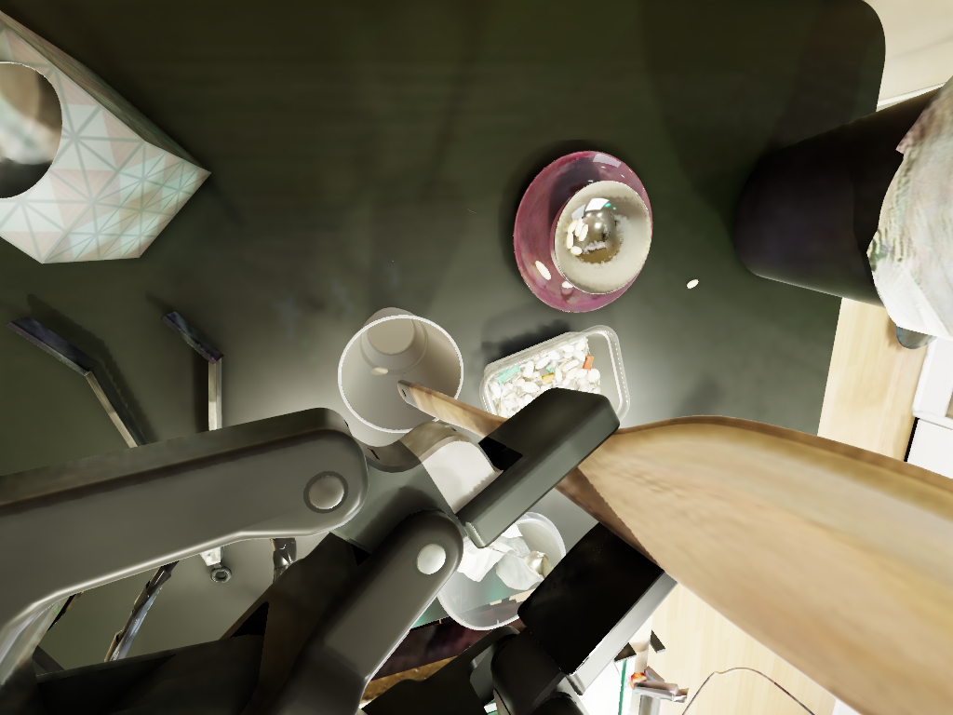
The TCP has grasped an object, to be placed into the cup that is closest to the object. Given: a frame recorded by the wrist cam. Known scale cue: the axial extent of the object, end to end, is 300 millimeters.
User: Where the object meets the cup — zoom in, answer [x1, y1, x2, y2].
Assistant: [300, 270, 500, 470]
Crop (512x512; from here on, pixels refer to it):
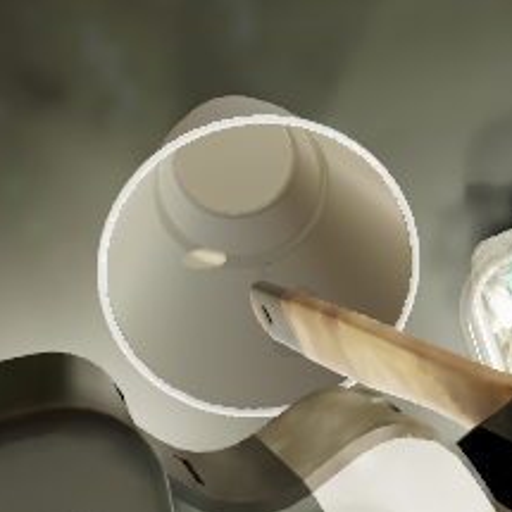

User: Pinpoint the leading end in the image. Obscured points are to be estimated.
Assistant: (264, 310)

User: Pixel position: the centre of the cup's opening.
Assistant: (265, 272)

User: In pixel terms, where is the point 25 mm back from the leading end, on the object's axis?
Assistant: (285, 319)

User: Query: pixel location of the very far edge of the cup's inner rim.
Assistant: (299, 405)

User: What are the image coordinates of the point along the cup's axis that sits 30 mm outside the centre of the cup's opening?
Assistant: (274, 306)

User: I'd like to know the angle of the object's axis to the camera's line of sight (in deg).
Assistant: 14 degrees

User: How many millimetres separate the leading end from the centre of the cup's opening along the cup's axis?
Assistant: 19.8 mm

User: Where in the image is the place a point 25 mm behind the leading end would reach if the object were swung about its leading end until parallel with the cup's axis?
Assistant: (272, 342)

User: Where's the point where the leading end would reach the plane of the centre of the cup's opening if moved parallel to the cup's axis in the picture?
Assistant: (259, 287)

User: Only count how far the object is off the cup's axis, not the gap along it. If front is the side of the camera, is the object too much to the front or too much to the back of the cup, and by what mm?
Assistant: Too much to the back, 4.3 mm.

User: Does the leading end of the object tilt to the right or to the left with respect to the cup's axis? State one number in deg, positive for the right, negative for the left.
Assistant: -11

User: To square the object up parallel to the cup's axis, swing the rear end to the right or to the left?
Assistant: Left

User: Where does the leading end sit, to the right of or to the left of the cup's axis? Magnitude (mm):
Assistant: Left, 2.9 mm

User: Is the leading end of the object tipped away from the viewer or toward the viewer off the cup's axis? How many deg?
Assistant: Away, 12 degrees

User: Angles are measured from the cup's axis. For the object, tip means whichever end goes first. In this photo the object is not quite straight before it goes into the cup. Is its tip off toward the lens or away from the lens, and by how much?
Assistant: Away from the lens, 12°

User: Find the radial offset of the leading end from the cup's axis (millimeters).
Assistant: 5.2 mm
